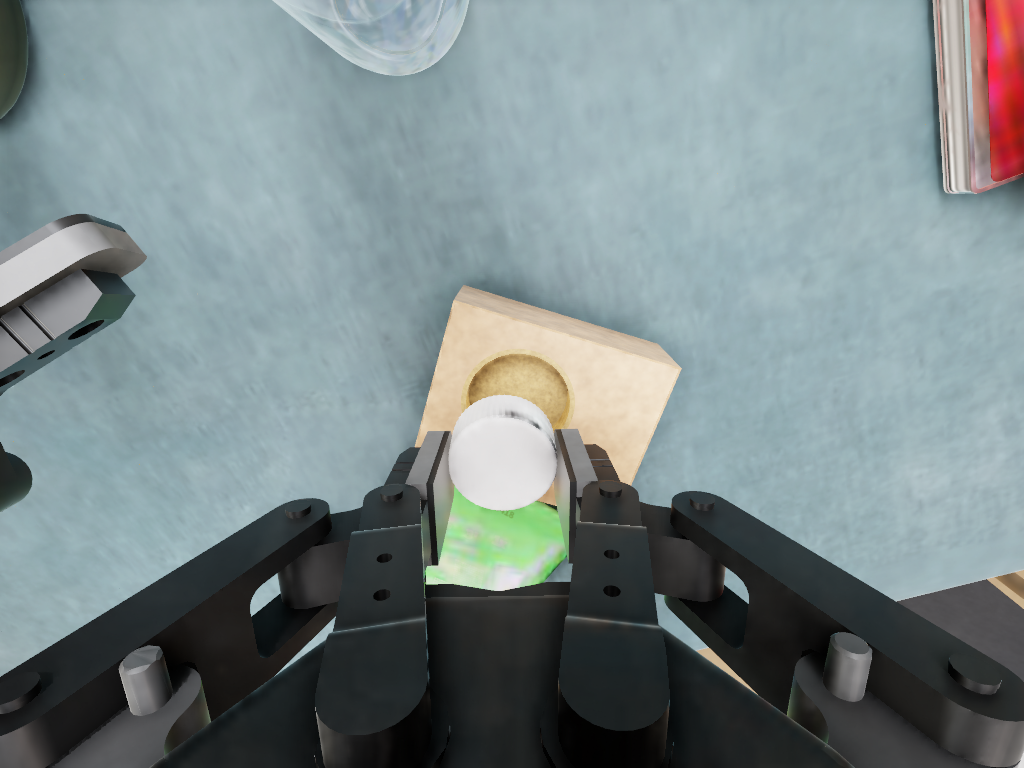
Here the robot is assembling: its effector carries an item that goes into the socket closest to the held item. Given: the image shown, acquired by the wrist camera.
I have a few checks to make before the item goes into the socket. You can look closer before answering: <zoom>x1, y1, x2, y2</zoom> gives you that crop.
<zoom>390, 330, 620, 560</zoom>
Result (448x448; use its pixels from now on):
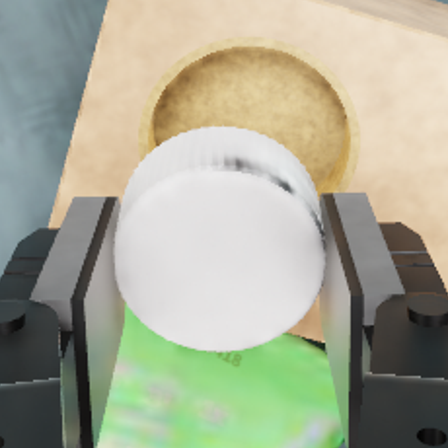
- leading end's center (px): (220, 213)
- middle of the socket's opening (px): (249, 143)
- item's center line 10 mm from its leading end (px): (220, 245)
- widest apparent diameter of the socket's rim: 202 px
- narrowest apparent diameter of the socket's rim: 187 px
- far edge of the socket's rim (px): (245, 234)
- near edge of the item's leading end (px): (223, 122)
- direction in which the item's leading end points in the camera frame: [-0.01, -0.39, 0.92]
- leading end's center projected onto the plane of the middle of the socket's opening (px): (224, 151)

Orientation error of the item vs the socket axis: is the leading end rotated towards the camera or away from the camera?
towards

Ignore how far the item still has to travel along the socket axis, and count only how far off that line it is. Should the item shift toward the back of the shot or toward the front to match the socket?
Toward the front

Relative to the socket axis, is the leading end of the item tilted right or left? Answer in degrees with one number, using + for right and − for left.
-1
